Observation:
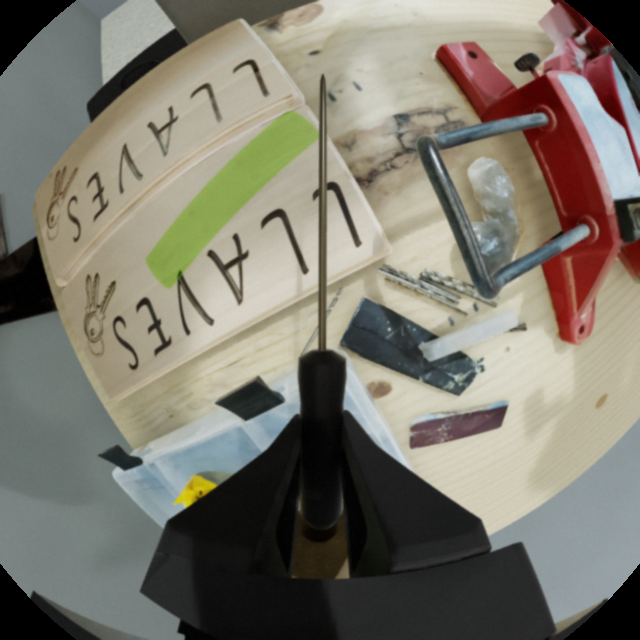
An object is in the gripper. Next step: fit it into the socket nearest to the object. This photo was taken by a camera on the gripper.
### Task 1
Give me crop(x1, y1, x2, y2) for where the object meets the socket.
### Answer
crop(190, 400, 420, 630)
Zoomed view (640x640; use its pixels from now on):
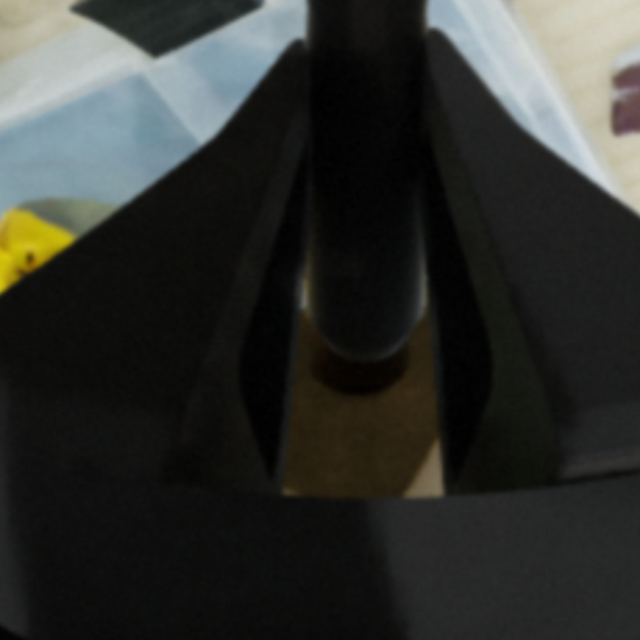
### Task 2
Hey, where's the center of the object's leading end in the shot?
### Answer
(364, 334)
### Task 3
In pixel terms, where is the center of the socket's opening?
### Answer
(358, 354)
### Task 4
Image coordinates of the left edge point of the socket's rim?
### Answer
(305, 355)
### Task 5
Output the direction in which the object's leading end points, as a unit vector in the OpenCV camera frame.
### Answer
[0.00, 0.99, 0.13]
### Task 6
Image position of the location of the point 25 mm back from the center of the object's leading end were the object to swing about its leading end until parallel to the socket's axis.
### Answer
(361, 248)
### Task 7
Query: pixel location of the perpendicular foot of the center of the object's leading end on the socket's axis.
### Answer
(355, 291)
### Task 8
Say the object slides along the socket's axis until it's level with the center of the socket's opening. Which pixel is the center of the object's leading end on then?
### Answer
(366, 395)
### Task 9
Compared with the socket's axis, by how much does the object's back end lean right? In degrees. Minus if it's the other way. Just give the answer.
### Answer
1
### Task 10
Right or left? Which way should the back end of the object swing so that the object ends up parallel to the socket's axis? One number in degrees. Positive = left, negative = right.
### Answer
1
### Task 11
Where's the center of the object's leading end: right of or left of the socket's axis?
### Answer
Right
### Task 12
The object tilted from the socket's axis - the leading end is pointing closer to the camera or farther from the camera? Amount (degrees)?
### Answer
5 deg closer
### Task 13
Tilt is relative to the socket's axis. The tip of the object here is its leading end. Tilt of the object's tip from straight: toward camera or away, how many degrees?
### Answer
Toward, 5°
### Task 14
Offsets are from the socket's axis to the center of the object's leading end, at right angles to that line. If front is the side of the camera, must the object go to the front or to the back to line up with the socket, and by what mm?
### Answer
To the back, 11 mm.
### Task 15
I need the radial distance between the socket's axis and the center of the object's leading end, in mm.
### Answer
11
